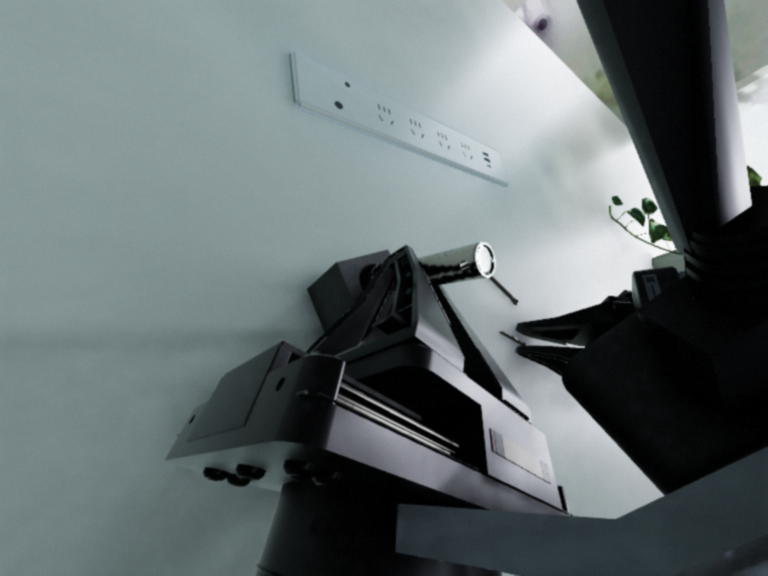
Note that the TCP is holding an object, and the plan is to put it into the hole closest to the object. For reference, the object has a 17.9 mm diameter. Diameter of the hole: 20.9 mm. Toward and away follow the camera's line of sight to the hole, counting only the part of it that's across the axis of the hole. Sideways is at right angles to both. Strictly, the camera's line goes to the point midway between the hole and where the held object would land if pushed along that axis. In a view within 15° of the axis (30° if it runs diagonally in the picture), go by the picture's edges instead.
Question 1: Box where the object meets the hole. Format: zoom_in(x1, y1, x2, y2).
zoom_in(330, 170, 510, 350)
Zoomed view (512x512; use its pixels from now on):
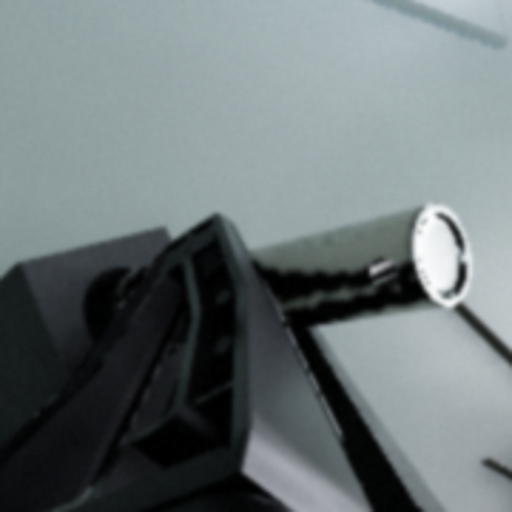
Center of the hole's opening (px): (130, 316)
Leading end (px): (147, 313)
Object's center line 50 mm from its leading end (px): (358, 271)
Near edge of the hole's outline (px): (92, 339)
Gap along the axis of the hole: 3 mm
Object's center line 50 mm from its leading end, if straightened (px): (332, 202)
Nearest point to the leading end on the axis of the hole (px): (137, 312)
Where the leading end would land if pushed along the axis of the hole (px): (140, 318)

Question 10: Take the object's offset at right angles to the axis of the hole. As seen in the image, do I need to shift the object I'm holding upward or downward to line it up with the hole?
upward

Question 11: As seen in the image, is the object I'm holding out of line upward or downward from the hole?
downward

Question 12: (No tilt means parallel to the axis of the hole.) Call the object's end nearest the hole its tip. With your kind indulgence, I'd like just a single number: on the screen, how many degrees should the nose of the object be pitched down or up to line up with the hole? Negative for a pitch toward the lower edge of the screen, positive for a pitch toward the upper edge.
-12°

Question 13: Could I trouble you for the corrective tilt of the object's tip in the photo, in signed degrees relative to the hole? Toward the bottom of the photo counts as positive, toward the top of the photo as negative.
+12°

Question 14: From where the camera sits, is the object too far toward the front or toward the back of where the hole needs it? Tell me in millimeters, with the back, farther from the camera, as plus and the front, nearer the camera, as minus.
+2 mm

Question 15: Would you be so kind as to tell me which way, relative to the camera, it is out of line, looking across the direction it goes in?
Away from the camera
